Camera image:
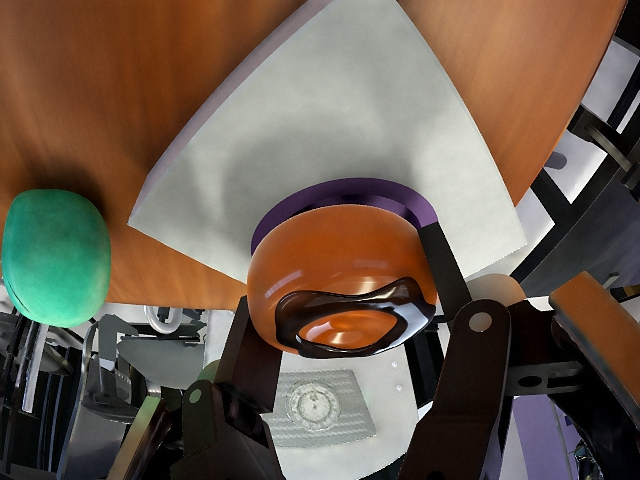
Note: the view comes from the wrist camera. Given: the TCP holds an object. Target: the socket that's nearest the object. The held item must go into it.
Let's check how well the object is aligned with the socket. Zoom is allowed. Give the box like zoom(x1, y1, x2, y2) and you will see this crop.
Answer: zoom(180, 30, 540, 390)
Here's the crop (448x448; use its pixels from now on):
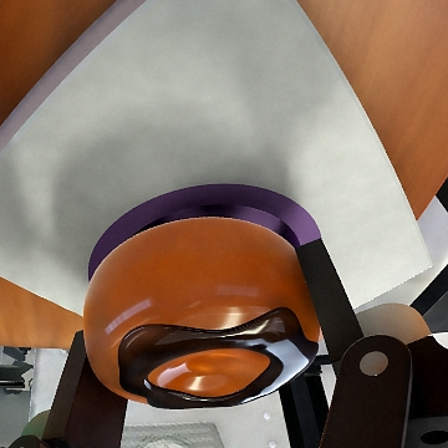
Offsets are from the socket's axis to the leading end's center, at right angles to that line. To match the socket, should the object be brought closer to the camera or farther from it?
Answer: Farther
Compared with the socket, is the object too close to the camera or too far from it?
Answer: Too close
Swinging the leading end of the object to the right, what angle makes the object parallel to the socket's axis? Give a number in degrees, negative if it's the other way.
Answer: -0.1
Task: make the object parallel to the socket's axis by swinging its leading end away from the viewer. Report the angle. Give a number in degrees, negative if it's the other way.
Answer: -0.6
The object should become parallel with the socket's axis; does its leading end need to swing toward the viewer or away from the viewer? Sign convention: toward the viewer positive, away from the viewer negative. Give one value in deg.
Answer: 0.6
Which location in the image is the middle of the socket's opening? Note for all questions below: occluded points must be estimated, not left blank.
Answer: (208, 276)
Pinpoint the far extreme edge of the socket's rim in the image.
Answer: (215, 324)
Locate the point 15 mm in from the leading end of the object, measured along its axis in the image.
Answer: (203, 337)
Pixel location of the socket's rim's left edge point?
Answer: (114, 291)
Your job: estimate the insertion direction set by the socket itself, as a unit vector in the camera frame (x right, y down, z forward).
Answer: [-0.09, -0.76, 0.64]
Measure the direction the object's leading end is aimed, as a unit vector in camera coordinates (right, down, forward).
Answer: [-0.08, -0.76, 0.65]
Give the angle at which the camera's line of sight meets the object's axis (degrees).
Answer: 54.3
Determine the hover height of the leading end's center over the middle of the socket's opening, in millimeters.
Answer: 13.5
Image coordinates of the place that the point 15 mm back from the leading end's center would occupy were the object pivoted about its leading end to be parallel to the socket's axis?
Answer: (203, 337)
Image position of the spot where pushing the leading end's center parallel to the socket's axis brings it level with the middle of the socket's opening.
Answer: (191, 253)
